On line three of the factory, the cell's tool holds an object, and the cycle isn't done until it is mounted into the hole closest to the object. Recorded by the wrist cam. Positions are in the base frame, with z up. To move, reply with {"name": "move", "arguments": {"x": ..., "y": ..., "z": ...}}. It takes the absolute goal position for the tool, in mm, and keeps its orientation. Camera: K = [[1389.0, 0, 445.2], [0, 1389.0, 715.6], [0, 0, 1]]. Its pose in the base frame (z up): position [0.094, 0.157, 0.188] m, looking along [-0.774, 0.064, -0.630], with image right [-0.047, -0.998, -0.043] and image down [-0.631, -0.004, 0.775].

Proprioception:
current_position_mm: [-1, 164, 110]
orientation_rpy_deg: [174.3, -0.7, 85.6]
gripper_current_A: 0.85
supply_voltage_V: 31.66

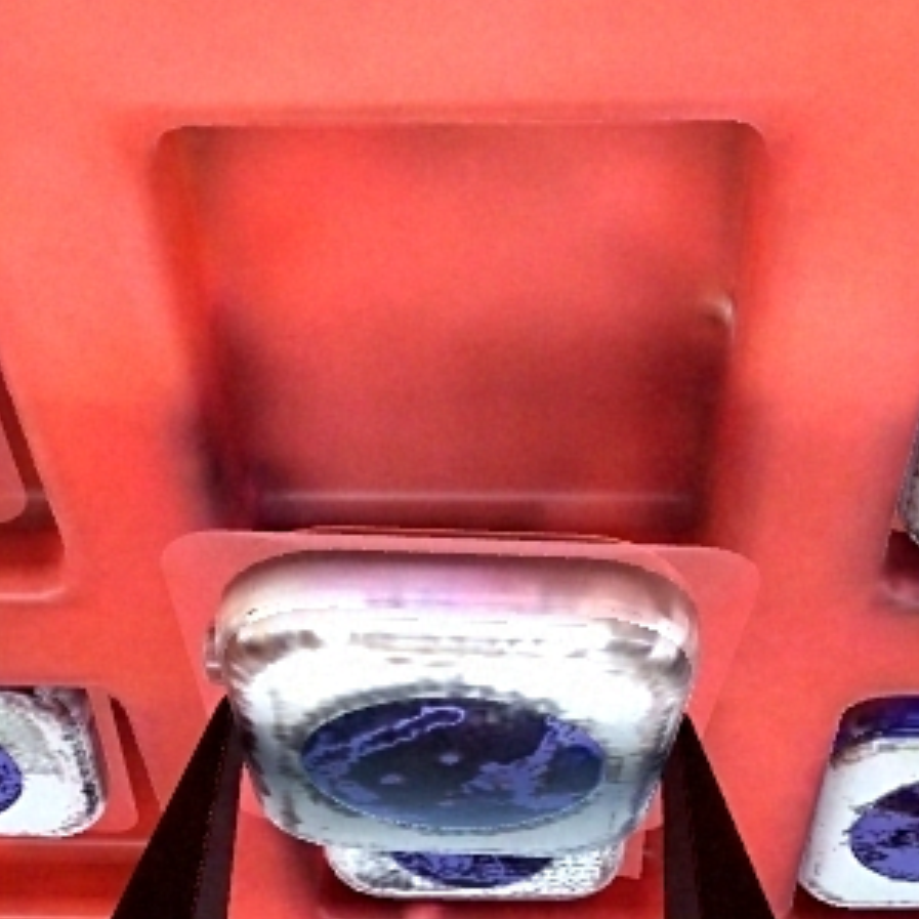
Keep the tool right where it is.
{"name": "move", "arguments": {"x": -1, "y": 164, "z": 110}}
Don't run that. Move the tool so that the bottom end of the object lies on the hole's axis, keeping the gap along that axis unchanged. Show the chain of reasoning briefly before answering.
Now at [-1, 164, 110]
Move by [6, 0, 0]
x: -1 + 6 = 5
y: 164 + 0 = 164
z: 110 + 0 = 110
So: {"name": "move", "arguments": {"x": 5, "y": 164, "z": 110}}
